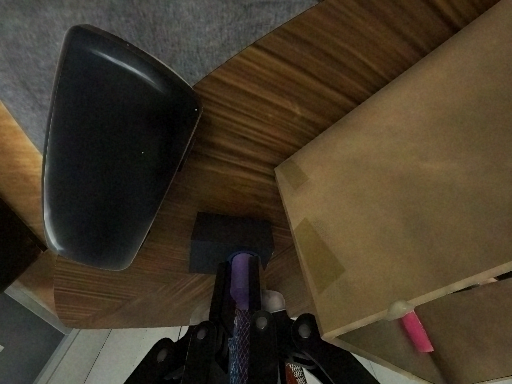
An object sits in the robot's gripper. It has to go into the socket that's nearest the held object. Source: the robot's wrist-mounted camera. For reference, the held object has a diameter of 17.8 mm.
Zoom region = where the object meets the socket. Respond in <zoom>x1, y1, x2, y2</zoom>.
<zoom>180, 170, 330, 320</zoom>
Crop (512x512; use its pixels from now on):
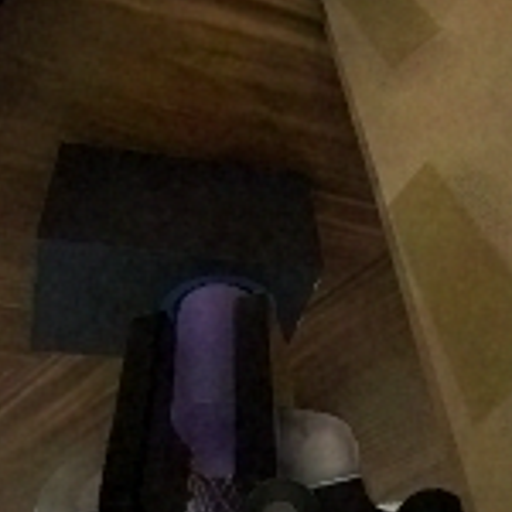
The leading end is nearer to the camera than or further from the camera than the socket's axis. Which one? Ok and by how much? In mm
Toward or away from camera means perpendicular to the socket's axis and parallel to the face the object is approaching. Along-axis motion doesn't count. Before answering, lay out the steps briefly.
Leading end at (218, 308), socket at (218, 311)
Gap along the axis ≈ 8.6 mm
Pushed straight in, it lands at (217, 275)
Its miss has a component of 36.4 px nearer to the camera
Scale that way ≈ 2.65 px/mm
Offset = 36.4 / 2.65 = 13.7 mm
So: 13.7 mm nearer
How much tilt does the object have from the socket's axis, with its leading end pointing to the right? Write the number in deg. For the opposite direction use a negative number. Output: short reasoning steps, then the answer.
Leading end at (218, 308)
30 mm back along its center line: (216, 449)
If it were straight, that would be at (221, 452)
The difference has a component of 4.1 px to the left
At about 5.58 px/mm, that's 4.1 / 5.58 = 0.7 mm
Its rear end leans asin(0.7 / 30) = 1° that way, so its leading end points to the right
So: 1
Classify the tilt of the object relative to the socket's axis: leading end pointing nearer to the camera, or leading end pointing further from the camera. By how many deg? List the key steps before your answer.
If it were straight, the object would be seen about 55° from end-on
It's seen about 52° from end-on
Its rear end leans 55 - 52 = 3° nearer to the camera, so its leading end points further from the camera
So: 3 degrees further
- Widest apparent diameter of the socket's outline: 93 px
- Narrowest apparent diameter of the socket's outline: 56 px
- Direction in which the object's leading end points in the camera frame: [-0.04, -0.54, 0.84]
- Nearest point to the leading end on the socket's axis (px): (218, 344)
